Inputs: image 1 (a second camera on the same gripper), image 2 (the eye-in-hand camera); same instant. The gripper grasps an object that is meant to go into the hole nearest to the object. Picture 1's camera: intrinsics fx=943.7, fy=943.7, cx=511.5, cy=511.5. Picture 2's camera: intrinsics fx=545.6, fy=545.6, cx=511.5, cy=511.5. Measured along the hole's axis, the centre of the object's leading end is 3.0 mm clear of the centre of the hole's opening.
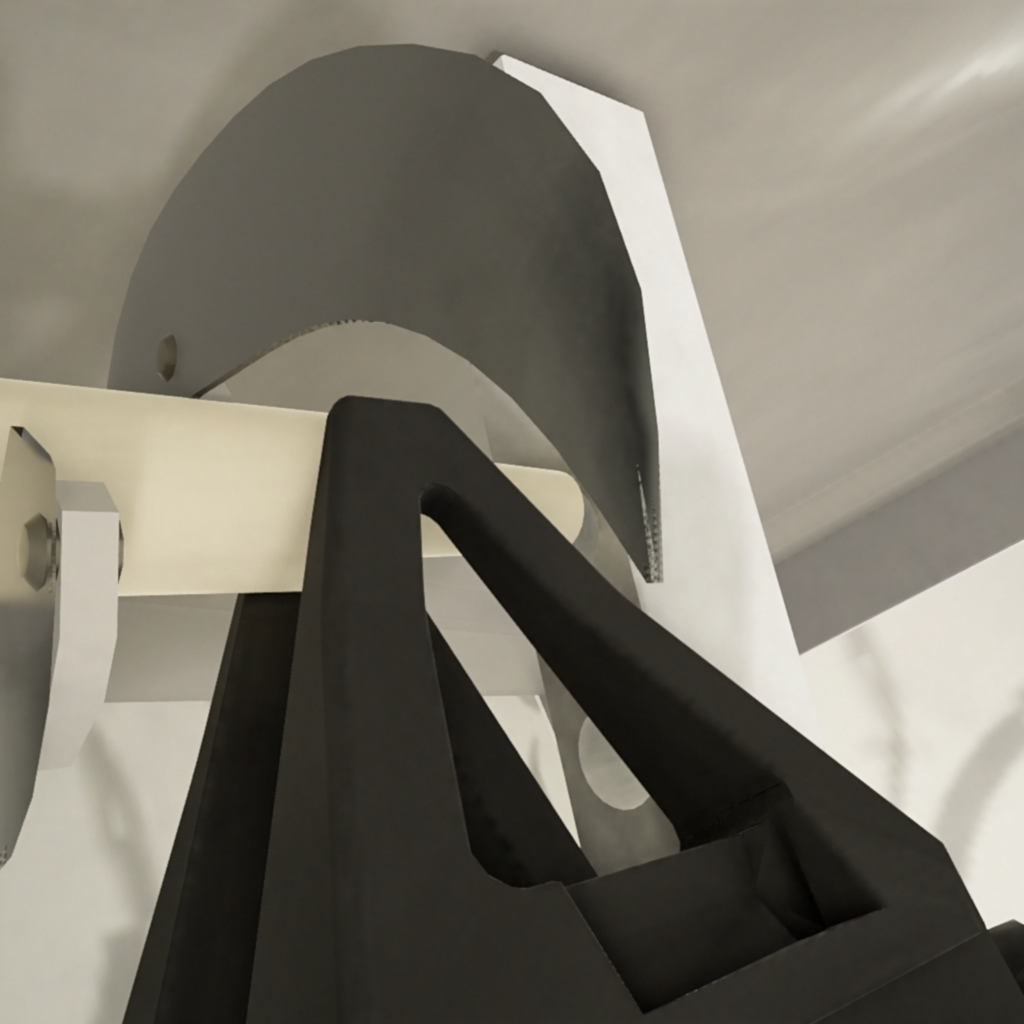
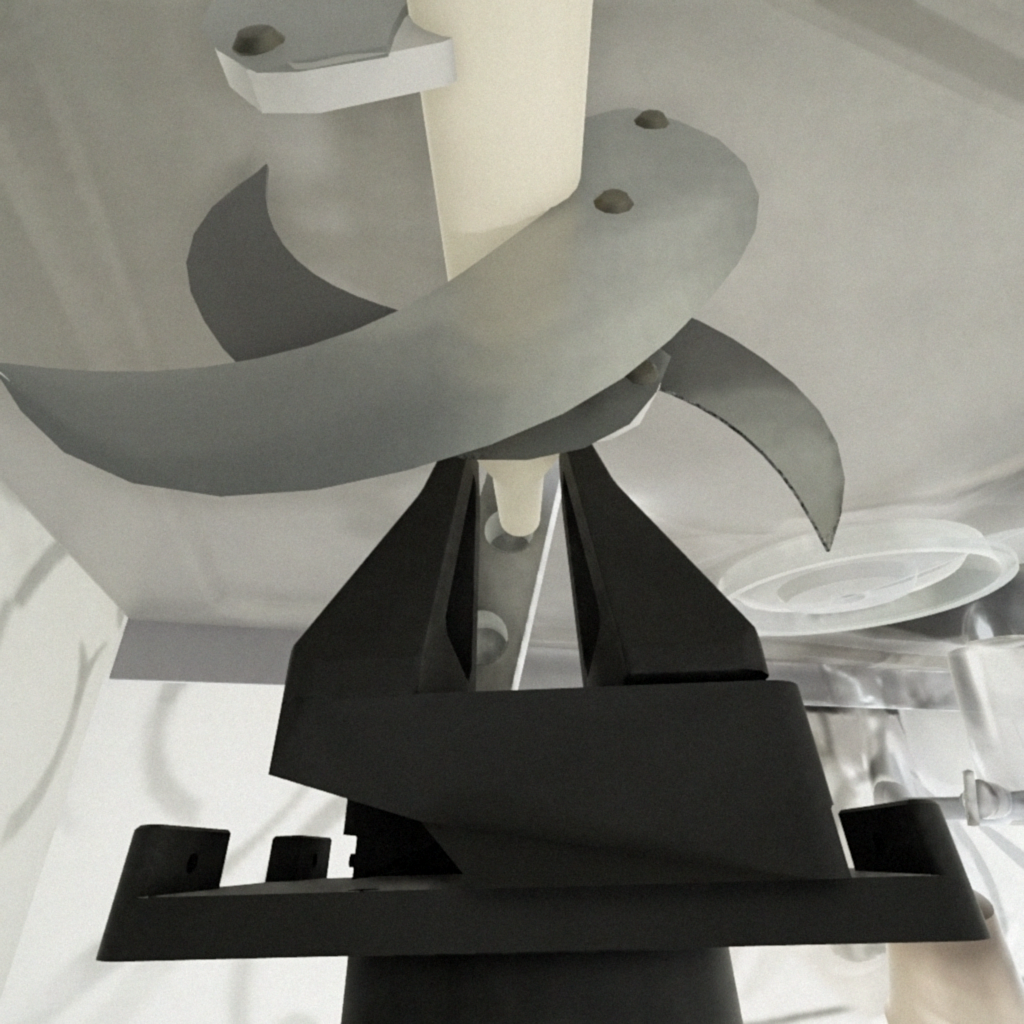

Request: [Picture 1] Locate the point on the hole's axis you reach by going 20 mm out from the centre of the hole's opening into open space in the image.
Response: (461, 539)
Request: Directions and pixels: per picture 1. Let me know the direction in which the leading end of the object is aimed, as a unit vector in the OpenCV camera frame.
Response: [0.77, 0.03, 0.63]
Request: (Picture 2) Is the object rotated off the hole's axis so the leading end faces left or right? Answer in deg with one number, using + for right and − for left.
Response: 1
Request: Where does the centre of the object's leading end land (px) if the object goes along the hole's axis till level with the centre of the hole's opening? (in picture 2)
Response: (519, 523)
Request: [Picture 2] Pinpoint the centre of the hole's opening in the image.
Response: (509, 530)
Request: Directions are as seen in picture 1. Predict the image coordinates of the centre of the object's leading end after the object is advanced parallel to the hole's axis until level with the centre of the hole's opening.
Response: (570, 510)
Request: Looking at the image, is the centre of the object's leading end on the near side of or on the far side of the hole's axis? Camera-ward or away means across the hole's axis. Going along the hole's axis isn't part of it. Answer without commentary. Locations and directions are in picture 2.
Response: far side
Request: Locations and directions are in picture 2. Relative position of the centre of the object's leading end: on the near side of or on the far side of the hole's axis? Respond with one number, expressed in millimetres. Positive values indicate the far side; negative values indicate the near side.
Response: 2.2
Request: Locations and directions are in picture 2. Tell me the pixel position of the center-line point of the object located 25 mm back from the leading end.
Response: (518, 470)
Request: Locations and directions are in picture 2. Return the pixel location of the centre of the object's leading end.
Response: (519, 519)
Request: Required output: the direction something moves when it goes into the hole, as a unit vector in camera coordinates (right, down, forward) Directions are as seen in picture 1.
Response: [0.74, -0.02, 0.67]
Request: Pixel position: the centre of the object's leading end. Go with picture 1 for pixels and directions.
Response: (556, 511)
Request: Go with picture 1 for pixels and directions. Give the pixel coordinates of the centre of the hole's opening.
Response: (562, 534)
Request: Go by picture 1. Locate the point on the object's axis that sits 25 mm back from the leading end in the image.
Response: (416, 505)
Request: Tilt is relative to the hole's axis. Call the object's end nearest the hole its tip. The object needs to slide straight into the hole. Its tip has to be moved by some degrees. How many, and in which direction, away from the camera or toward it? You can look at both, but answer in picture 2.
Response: 4 degrees, away from the camera.
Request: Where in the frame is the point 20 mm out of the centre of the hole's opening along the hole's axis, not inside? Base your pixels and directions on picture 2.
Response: (508, 497)
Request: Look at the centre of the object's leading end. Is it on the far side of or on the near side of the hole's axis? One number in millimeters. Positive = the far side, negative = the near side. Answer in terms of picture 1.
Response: -1.8
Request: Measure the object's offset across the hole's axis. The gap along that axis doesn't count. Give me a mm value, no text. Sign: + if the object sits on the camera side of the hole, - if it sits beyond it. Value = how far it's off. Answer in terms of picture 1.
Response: 1.8
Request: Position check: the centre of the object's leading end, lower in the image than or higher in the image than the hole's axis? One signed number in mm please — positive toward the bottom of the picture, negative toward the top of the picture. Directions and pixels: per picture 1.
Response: -3.5
